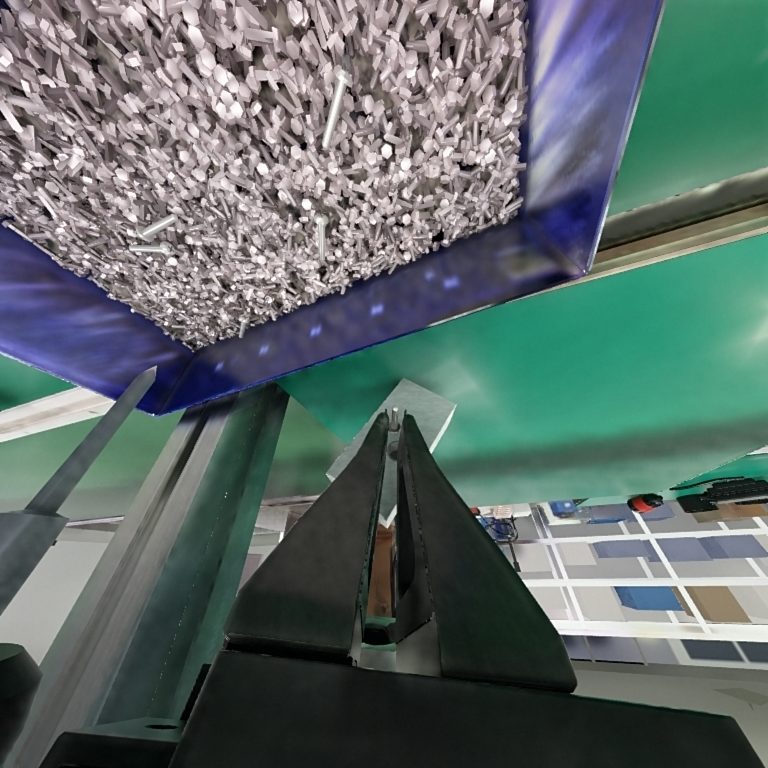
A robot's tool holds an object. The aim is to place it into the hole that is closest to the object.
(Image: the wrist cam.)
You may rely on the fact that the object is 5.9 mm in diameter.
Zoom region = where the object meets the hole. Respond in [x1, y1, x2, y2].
[320, 380, 420, 480]
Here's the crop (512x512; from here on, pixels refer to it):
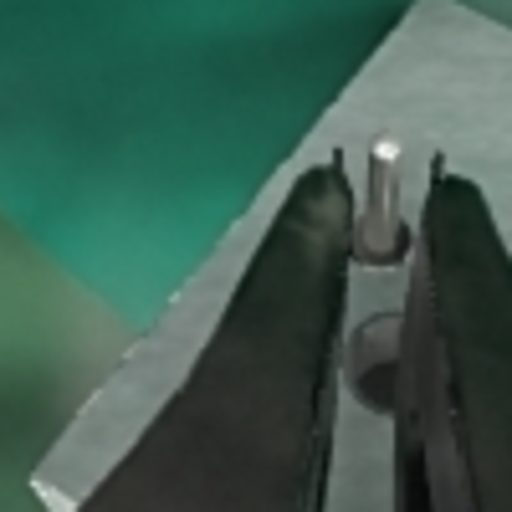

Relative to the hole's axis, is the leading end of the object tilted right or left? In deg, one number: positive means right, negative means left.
-1
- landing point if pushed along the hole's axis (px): (376, 344)
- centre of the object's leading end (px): (379, 249)

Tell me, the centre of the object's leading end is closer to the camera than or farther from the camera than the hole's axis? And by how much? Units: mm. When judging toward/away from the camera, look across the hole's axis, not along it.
2 mm farther

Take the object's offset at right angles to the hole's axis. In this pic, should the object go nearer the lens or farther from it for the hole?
Nearer

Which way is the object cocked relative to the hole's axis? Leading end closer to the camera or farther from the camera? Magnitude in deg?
0°
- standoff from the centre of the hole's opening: 22 mm
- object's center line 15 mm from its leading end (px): (384, 167)
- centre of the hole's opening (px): (397, 362)
